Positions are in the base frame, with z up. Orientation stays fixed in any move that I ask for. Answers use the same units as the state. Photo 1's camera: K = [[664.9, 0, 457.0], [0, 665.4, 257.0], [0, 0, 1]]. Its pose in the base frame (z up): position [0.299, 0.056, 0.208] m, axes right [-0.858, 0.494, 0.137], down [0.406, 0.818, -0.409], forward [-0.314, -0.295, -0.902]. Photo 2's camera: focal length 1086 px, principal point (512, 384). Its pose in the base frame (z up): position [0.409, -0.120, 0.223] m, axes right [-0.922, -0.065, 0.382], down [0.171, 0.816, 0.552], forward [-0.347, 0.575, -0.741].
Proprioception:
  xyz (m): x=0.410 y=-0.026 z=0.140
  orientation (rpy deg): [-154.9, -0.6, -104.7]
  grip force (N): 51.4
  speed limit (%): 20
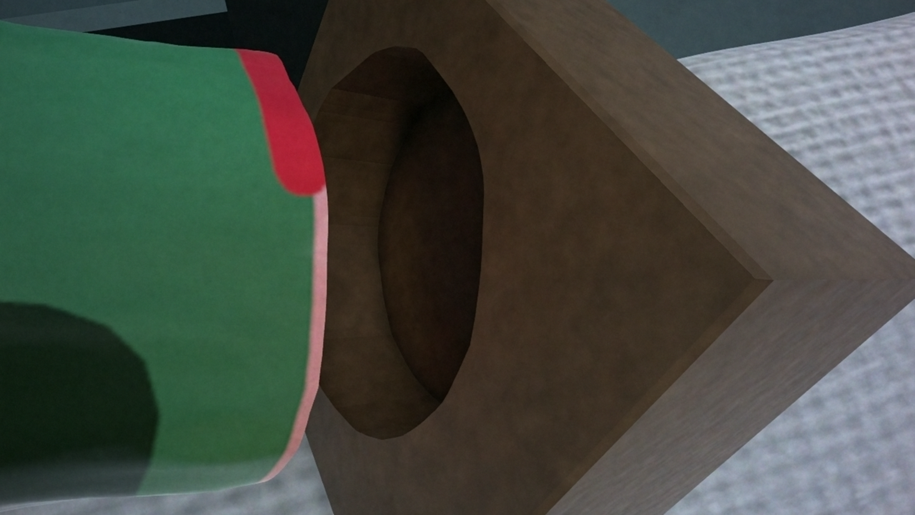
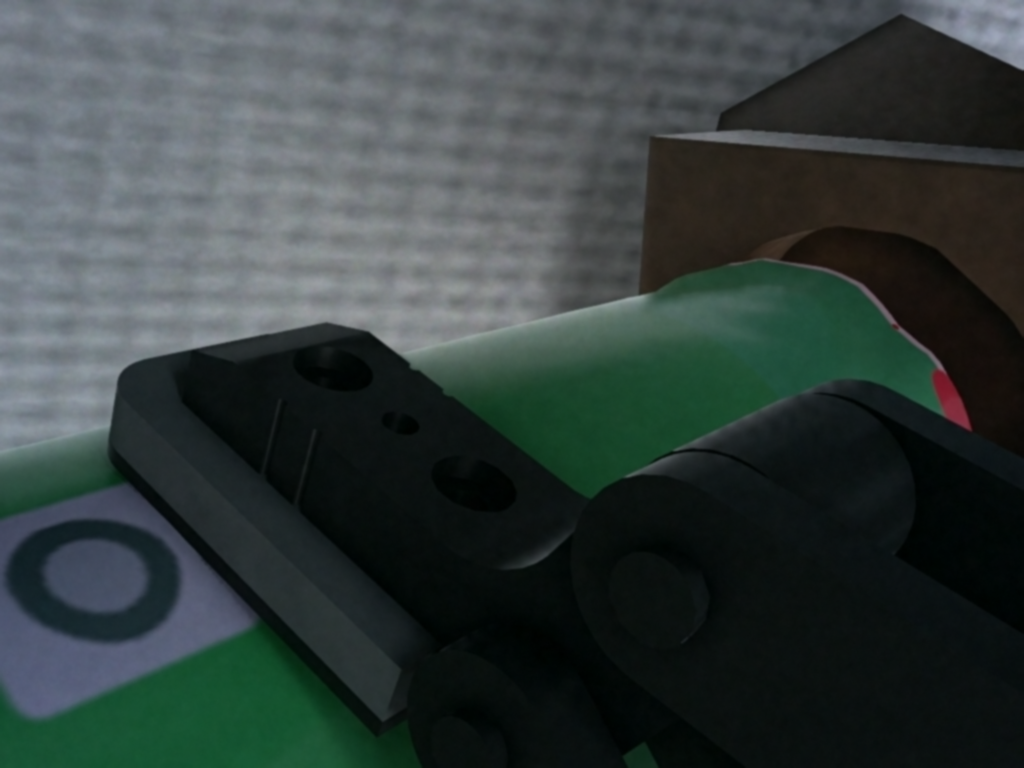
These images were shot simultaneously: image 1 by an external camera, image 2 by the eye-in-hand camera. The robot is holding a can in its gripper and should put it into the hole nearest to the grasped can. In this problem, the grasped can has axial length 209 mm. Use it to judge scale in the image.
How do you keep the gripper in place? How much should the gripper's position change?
x=0.000 y=0.000 z=0.000

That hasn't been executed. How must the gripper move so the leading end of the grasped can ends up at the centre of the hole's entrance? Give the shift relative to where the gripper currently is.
x=-0.022 y=0.002 z=-0.008
